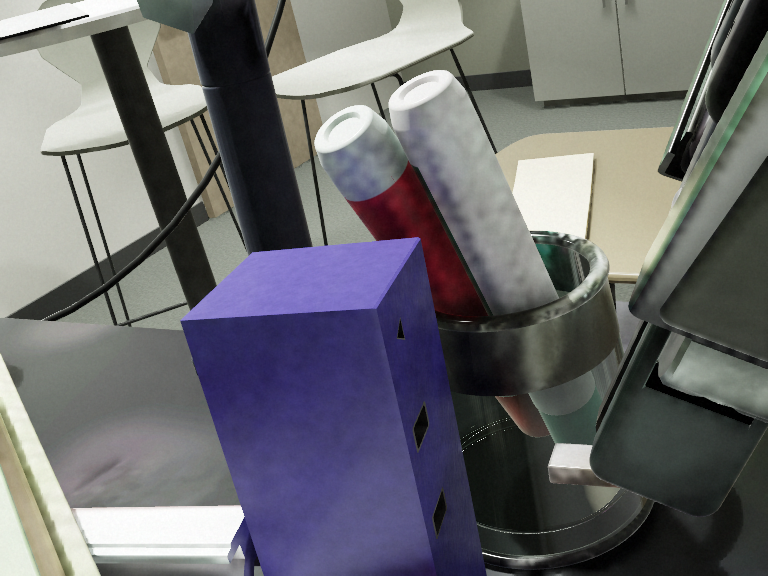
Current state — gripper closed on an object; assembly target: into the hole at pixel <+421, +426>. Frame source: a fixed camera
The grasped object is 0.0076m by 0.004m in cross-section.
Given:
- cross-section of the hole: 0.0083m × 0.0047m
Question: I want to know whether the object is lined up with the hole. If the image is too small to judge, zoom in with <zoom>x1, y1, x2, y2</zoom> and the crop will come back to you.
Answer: <zoom>370, 310, 630, 570</zoom>
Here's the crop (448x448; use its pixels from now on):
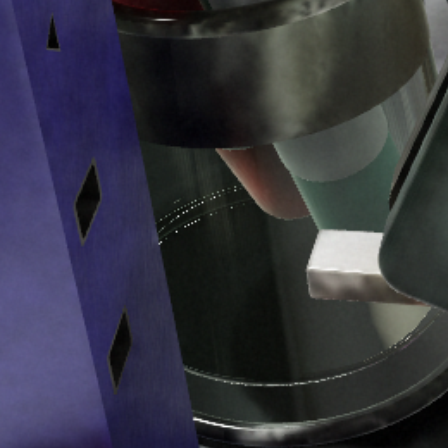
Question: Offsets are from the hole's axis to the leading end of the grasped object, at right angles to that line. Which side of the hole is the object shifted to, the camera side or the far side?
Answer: The far side, 6.5 mm.
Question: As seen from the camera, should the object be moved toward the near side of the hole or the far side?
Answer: near
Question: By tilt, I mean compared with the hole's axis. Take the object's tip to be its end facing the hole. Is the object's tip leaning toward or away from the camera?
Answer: It's leaning away from the camera.
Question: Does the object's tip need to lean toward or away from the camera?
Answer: It needs to lean toward the camera.
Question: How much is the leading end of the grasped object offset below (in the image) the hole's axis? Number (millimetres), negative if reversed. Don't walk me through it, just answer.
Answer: 6.8
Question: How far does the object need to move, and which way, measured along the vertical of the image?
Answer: 6.8 mm toward the top
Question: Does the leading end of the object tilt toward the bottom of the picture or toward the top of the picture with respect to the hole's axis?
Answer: Up
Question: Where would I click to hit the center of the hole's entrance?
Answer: (88, 200)
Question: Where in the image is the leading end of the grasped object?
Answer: (313, 262)
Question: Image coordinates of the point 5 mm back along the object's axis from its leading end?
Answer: (360, 266)
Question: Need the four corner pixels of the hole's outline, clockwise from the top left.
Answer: (93, 161), (100, 197), (83, 240), (75, 204)
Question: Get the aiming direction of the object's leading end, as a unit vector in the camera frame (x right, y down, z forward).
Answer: [-0.92, 0.02, 0.40]
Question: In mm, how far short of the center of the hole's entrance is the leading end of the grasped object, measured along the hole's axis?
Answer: 23.2 mm
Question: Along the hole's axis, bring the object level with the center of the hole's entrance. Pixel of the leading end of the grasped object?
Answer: (106, 262)
